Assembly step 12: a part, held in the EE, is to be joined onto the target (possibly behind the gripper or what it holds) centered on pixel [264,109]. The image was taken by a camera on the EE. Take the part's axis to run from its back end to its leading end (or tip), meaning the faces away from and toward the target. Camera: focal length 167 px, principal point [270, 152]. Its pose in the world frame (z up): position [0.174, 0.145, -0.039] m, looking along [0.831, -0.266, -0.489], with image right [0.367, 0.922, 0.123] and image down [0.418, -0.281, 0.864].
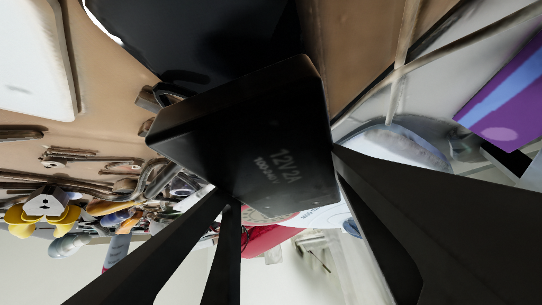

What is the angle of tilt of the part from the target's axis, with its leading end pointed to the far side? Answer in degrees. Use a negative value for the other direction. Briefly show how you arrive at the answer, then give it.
If it were straight, the part would be seen about 61° from end-on
It's seen about 51° from end-on
Its back end leans 61 - 51 = 10° to the near side, so its leading end points to the far side
=> 10
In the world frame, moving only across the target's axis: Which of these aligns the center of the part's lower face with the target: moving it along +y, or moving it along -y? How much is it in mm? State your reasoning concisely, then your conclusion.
Move right ≈ -0.5 mm, along [0.30, 0.95, 0.00]
Move to the far side ≈ 0.0 mm, along [0.95, -0.30, 0.00]
y: -0.5 × 0.95 + 0.0 × -0.3 = -0.5 mm
=> 0.5 mm -y
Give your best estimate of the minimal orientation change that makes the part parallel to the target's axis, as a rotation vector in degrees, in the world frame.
[3, 9, 0]
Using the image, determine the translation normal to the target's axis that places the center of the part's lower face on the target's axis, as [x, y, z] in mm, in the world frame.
[-0.1, -0.5, 0.0]
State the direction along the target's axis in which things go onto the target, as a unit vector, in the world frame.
[0.00, 0.00, -1.00]
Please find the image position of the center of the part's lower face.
[271, 152]
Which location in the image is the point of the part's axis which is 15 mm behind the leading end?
[275, 174]
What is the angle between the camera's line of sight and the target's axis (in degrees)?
46
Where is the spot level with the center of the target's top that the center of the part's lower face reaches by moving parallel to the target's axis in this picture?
[265, 109]
